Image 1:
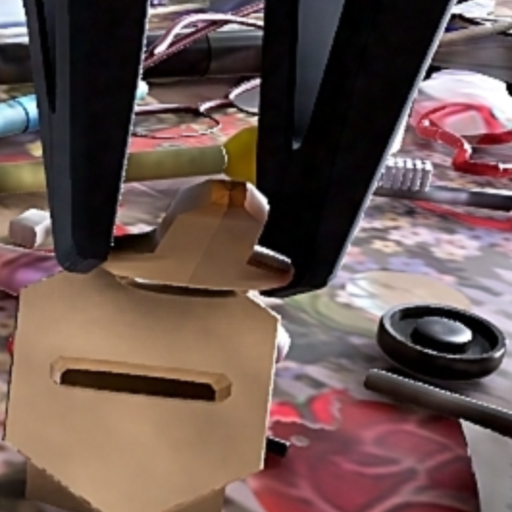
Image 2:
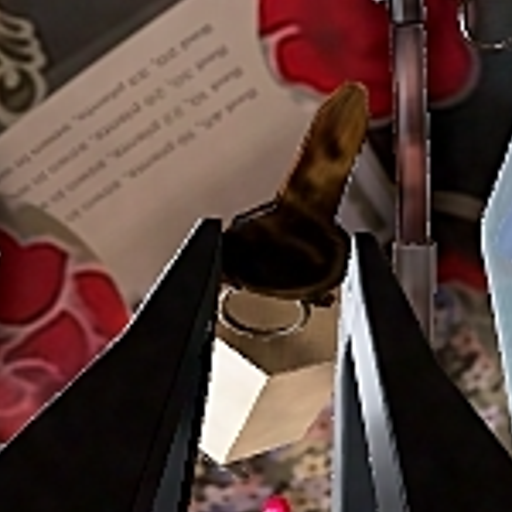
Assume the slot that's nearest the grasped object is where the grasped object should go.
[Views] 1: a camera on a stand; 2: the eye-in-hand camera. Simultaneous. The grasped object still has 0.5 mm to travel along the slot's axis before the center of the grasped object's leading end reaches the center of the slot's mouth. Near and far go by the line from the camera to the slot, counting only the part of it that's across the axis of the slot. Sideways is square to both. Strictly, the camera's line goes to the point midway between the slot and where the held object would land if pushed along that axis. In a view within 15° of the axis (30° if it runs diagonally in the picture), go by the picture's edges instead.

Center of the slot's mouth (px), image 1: [140, 379]
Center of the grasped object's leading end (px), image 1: [178, 290]
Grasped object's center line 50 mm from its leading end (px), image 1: [221, 207]
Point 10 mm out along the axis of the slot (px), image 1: [142, 374]
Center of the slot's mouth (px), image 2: [276, 288]
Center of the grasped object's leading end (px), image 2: [252, 334]
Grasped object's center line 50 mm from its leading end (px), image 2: [343, 117]
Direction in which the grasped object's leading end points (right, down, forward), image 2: [-0.22, 0.60, 0.77]
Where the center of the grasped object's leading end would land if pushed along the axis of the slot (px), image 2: [251, 336]
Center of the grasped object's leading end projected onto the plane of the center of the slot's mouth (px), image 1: [178, 291]
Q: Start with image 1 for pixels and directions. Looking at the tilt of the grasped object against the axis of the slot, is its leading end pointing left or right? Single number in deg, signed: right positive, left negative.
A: 0
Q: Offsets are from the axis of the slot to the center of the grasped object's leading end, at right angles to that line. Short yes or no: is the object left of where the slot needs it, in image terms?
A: No
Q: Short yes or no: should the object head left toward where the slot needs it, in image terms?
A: Yes
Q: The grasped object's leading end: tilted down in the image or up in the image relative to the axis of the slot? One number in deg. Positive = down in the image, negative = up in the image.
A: -1
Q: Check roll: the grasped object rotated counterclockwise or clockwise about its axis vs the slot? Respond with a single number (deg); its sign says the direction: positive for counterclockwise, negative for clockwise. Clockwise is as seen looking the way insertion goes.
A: -1
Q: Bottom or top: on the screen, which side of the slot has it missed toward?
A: top
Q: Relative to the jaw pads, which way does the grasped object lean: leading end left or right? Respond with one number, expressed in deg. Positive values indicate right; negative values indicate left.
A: 11
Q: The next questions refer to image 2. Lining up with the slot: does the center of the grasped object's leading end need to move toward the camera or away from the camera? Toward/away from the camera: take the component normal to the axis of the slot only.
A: Away
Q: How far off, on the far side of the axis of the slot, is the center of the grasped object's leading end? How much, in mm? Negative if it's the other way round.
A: -12
